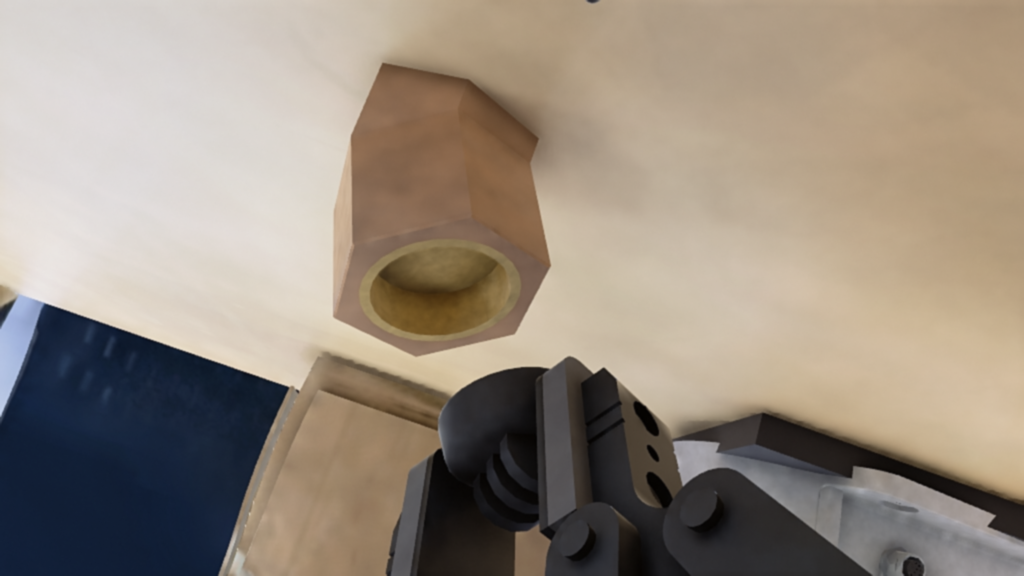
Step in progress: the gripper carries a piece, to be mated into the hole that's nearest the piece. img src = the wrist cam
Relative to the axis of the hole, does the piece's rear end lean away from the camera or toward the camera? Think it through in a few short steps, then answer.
Leading end at (508, 409)
20 mm back along its center line: (536, 505)
If it were straight, that would be at (522, 509)
The difference has a component of 1.9 px toward the camera
At about 2.47 px/mm, that's 1.9 / 2.47 = 0.8 mm
Its rear end leans asin(0.8 / 20) = 2° that way, so its leading end points away from the camera
=> toward

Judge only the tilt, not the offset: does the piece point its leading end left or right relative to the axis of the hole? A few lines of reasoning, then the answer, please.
Leading end at (508, 409)
20 mm back along its center line: (536, 505)
If it were straight, that would be at (522, 509)
The difference has a component of 13.7 px right
At about 5.83 px/mm, that's 13.7 / 5.83 = 2.3 mm
Its rear end leans asin(2.3 / 20) = 7° that way, so its leading end points left
=> left

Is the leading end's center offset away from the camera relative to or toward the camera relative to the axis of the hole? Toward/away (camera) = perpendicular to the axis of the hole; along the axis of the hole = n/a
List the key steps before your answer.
Leading end at (508, 409), hole at (441, 293)
Gap along the axis ≈ 35.7 mm
Pushed straight in, it lands at (487, 264)
Its miss has a component of 23.3 px toward the camera
Scale that way ≈ 2.95 px/mm
Offset = 23.3 / 2.95 = 7.9 mm
=> toward

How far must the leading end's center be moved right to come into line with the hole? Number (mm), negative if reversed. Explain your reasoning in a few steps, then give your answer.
Leading end at (508, 409), hole at (441, 293)
Gap along the axis ≈ 35.7 mm
Pushed straight in, it lands at (487, 264)
Its miss has a component of 49.5 px right
Scale that way ≈ 4.64 px/mm
Offset = 49.5 / 4.64 = 10.7 mm
=> -10.7

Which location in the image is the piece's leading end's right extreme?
(577, 393)

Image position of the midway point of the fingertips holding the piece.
(524, 466)

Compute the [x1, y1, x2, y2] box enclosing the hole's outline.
[369, 246, 510, 335]

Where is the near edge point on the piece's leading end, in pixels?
(504, 367)

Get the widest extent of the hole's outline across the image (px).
141

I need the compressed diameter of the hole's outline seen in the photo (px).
88

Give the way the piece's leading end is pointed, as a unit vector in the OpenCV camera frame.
[-0.24, -0.73, 0.64]

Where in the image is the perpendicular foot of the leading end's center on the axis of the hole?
(454, 437)

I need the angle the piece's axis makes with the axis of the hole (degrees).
7
